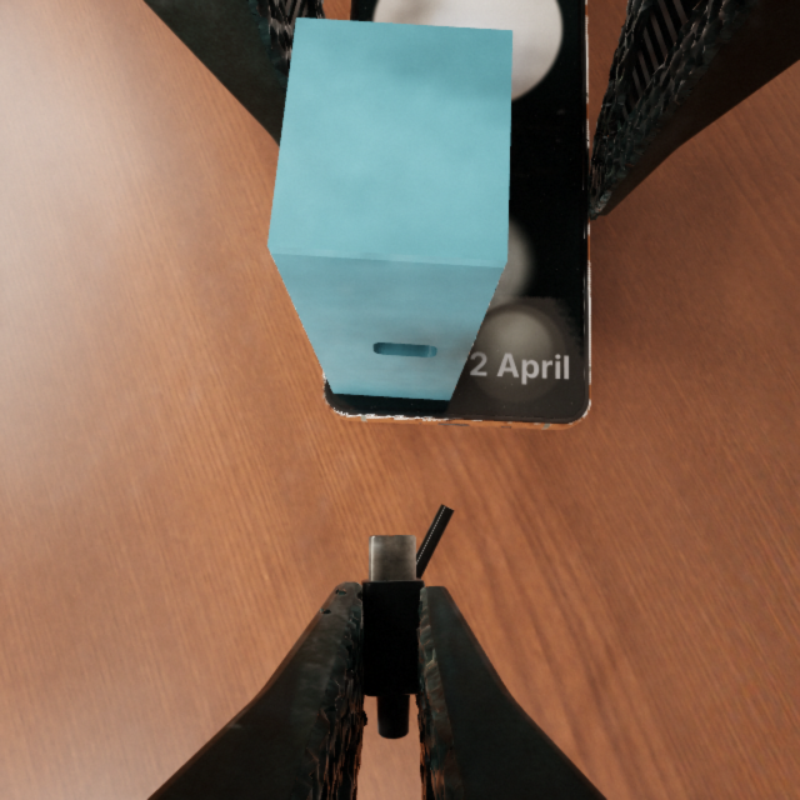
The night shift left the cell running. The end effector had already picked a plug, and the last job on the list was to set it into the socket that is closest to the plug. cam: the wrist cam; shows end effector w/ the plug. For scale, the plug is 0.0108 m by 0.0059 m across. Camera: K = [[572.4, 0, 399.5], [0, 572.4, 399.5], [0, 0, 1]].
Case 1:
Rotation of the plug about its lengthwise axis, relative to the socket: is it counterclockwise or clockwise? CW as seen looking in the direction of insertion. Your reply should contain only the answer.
Clockwise

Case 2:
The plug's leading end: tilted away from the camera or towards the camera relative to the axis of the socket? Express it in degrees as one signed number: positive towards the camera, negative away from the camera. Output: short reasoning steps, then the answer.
If it were straight, the plug would be seen about 90° from end-on
It's seen about 91° from end-on
Its rear end leans 91 - 90 = 1° away from the camera, so its leading end points towards the camera
Final answer: 1

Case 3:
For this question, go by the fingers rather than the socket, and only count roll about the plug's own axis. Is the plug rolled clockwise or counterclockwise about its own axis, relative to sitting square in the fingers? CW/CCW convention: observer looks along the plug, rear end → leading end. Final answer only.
Clockwise

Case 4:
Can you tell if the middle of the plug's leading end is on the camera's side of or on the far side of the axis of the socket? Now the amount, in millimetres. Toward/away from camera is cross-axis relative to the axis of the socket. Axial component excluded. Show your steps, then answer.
Leading end at [392, 535], socket at [404, 350]
Gap along the axis ≈ 35.3 mm
Pushed straight in, it lands at [404, 342]
Its miss has a component of 7.2 px towards the camera
Scale that way ≈ 1.65 px/mm
Offset = 7.2 / 1.65 = 4.4 mm
Final answer: Camera's side, 4.4 mm

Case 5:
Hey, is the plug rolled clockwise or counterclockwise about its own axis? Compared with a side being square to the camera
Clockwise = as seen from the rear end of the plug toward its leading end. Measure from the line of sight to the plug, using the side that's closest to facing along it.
Clockwise

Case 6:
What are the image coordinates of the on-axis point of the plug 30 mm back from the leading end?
[393, 723]

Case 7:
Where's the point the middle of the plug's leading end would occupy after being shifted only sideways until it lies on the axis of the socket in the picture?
[392, 535]
